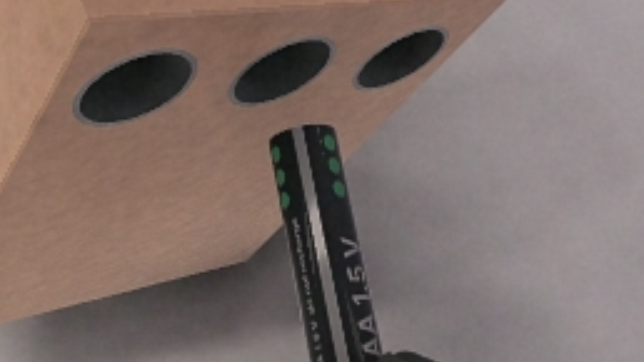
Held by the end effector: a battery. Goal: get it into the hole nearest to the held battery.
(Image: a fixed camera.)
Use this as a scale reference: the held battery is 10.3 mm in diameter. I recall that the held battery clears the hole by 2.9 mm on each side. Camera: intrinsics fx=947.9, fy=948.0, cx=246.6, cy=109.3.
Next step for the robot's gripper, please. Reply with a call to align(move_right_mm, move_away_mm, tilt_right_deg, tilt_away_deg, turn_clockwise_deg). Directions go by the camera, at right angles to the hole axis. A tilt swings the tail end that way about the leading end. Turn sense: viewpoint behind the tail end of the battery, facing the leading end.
align(1.7, -2.4, 15, -3, 0)

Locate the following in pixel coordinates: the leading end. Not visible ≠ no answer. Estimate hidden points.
(301, 133)

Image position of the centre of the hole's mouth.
(282, 72)

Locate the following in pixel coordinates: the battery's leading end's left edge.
(268, 140)

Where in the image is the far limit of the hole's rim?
(292, 91)

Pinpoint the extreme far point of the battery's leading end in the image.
(306, 142)

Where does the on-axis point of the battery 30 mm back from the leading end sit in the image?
(341, 334)

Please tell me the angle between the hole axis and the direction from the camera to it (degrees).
66°

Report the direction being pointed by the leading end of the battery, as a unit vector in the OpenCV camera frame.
[-0.17, -0.93, 0.32]

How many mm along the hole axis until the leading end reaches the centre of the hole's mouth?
9.2 mm

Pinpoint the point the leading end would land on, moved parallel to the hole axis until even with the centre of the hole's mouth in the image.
(275, 83)
